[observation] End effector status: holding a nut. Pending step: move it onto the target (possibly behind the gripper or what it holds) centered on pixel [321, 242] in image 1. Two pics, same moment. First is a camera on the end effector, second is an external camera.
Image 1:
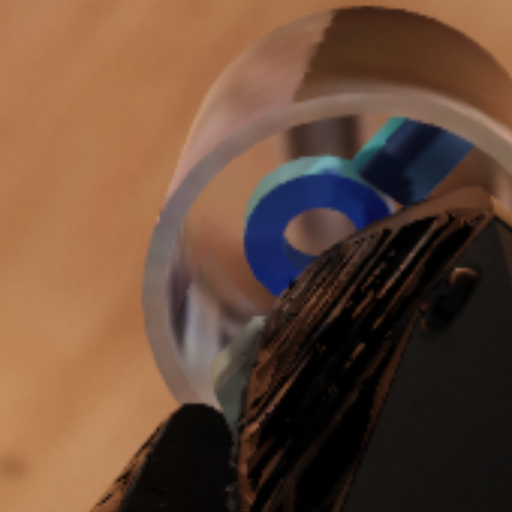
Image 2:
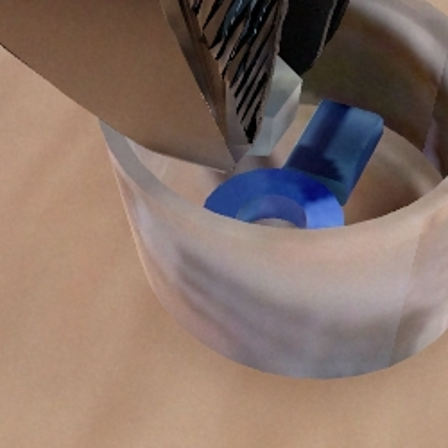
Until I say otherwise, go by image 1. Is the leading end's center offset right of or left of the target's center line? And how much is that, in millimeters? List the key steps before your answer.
Leading end at x=277, y=370, target at x=321, y=242
Gap along the axis ≈ 19.8 mm
Pushed straight on, it lands at x=273, y=264
Its miss has a component of 48.5 px left
Scale that way ≈ 9.67 px/mm
Offset = 48.5 / 9.67 = 5.0 mm
Answer: 5.0 mm left
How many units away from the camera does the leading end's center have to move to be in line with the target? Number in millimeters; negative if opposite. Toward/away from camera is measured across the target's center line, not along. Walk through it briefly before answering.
Image 1: leading end at x=277, y=370, target at x=321, y=242
Image 2: leading end at x=231, y=115, target at x=271, y=220
Let g be the gap along the axis, d the offset away from image 1's camera, and s the offset to the right in image 1
s ≈ -5.0 mm
In image 1 it looks 11.6 mm out along the axis: 0.49 g + 0.87 d + 0.02 s = 11.6
In image 2 it looks 10.4 mm out along the axis: 0.67 g - 0.71 d + 0.24 s = 10.4
Solving: g = 19.8 mm, d = 2.3 mm
Answer: -2.3
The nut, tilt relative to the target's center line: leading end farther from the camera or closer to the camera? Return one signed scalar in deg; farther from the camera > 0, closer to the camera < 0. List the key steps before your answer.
Leading end at x=277, y=370
10 mm back along its center line: x=292, y=431
If it were straight, that would be at x=279, y=433
The difference has a component of 0.6 px closer to the camera
At about 9.33 px/mm, that's 0.6 / 9.33 = 0.1 mm
Its back end leans asin(0.1 / 10) = 1° that way, so its leading end points farther from the camera
Answer: +1
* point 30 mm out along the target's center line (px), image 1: x=334, y=409
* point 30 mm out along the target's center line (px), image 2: x=272, y=13
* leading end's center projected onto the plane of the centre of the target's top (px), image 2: x=234, y=246
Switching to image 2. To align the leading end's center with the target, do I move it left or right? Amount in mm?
4.1 mm right
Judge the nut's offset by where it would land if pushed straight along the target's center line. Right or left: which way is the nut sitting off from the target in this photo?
left
